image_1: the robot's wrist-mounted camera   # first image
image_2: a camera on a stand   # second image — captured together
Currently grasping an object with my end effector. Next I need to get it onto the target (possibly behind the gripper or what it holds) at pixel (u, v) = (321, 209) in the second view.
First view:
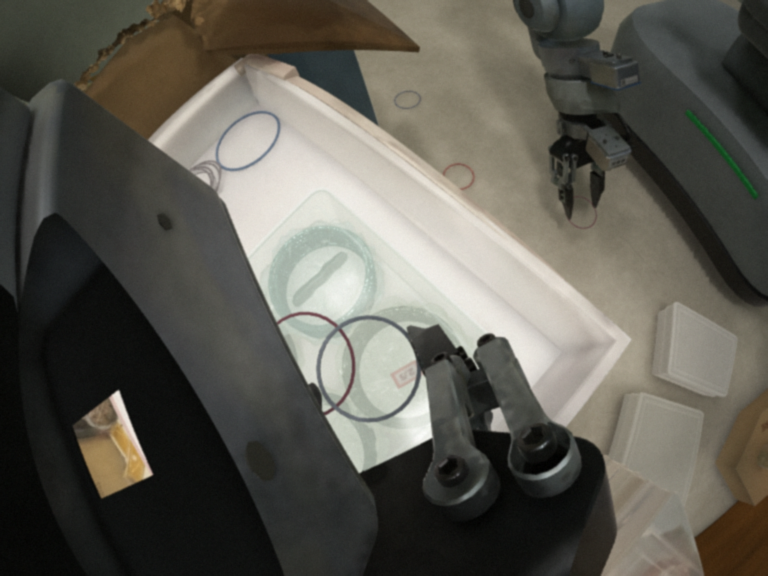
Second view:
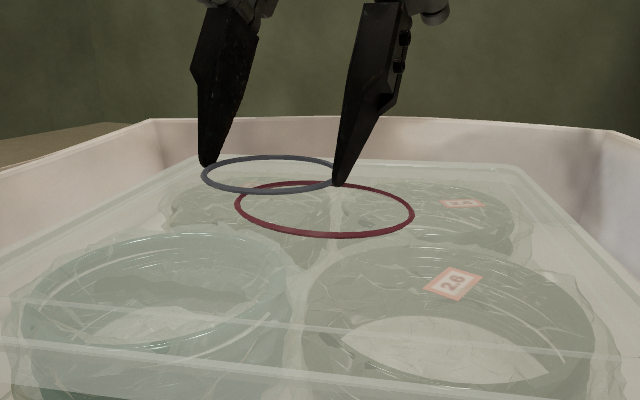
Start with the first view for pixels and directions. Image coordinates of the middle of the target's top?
[305, 363]
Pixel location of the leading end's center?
[367, 368]
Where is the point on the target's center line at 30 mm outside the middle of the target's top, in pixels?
[277, 359]
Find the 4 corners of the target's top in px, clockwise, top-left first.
[319, 181], [520, 362], [305, 552], [161, 353]
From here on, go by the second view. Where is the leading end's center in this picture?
[272, 174]
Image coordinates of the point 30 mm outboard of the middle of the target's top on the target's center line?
[321, 108]
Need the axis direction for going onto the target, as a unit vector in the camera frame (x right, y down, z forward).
[0.00, 0.95, 0.31]
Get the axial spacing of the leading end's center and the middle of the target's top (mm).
3
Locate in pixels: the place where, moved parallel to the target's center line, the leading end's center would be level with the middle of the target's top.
[272, 184]
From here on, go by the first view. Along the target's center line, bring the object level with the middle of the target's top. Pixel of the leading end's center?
[369, 369]
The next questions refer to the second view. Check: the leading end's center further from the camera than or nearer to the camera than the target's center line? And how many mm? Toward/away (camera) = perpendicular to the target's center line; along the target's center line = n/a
29 mm further
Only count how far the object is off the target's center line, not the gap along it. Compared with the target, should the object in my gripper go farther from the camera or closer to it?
It should go closer to the camera.
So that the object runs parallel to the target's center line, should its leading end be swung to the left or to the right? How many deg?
1 deg right
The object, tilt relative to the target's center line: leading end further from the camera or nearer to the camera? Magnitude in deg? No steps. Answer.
0 deg
